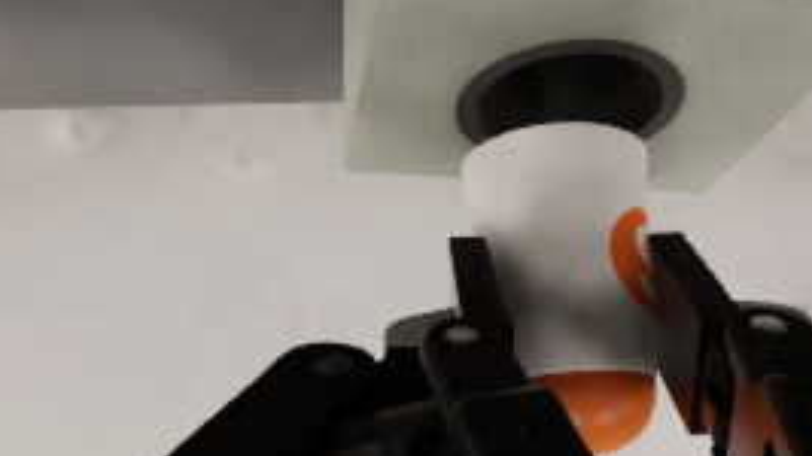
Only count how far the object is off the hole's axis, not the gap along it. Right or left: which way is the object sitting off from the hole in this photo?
left
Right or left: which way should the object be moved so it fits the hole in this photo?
right
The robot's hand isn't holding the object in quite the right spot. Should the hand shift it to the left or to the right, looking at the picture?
It should shift it to the right.
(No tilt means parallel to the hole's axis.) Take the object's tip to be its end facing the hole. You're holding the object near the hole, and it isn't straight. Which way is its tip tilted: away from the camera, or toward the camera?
toward
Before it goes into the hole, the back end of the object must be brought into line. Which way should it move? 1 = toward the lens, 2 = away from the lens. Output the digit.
1
